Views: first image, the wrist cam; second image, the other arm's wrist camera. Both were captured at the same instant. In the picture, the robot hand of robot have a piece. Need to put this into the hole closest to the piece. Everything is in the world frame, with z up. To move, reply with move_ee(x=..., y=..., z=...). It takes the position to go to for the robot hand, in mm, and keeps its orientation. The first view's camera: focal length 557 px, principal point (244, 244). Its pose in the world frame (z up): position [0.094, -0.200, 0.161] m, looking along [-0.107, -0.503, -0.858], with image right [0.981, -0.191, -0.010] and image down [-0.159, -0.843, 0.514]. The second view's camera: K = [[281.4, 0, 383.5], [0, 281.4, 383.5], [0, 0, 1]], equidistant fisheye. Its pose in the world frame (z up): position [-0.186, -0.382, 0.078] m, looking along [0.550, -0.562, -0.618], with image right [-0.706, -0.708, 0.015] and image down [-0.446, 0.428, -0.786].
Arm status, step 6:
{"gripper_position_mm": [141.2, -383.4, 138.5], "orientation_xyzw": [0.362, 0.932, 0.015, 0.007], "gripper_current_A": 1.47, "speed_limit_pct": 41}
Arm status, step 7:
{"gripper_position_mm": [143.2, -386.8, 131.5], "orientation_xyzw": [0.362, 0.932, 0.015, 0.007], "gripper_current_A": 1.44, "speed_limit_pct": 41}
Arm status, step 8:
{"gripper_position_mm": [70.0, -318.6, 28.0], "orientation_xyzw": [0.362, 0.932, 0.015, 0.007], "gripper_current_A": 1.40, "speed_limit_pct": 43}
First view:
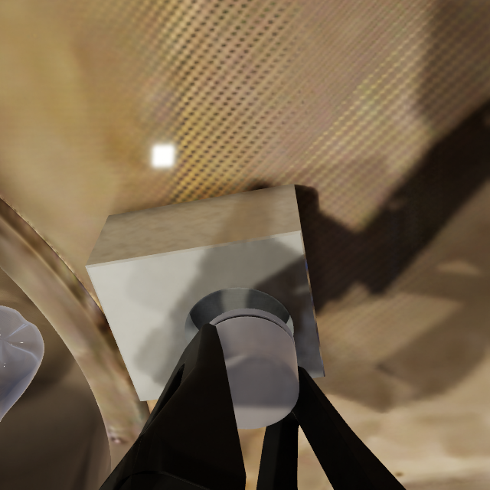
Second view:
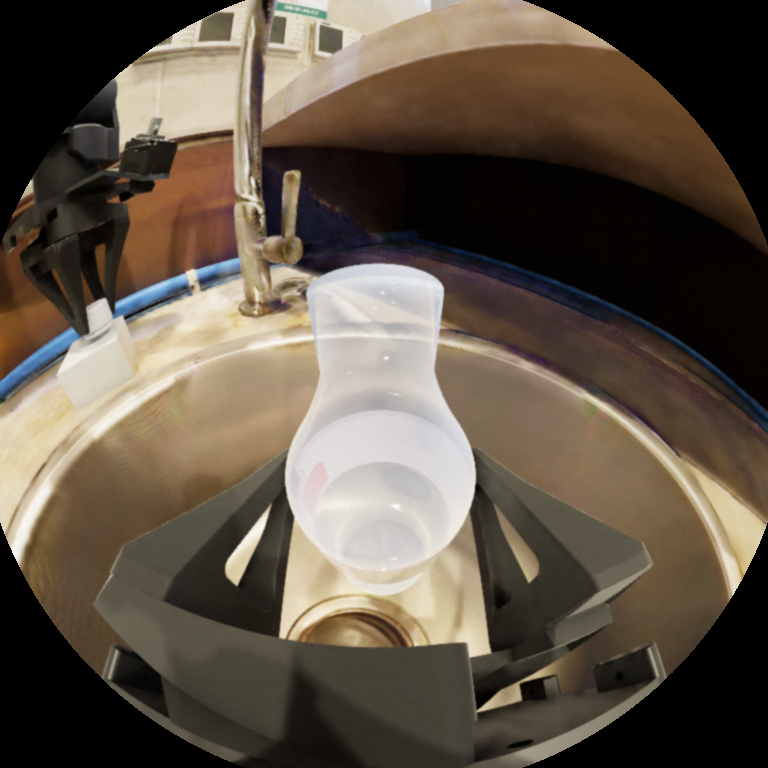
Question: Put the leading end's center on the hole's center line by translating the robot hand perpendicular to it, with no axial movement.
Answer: move_ee(x=68.1, y=-314.4, z=28.0)
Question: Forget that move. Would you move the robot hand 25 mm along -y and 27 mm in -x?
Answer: move_ee(x=43.0, y=-343.6, z=28.0)
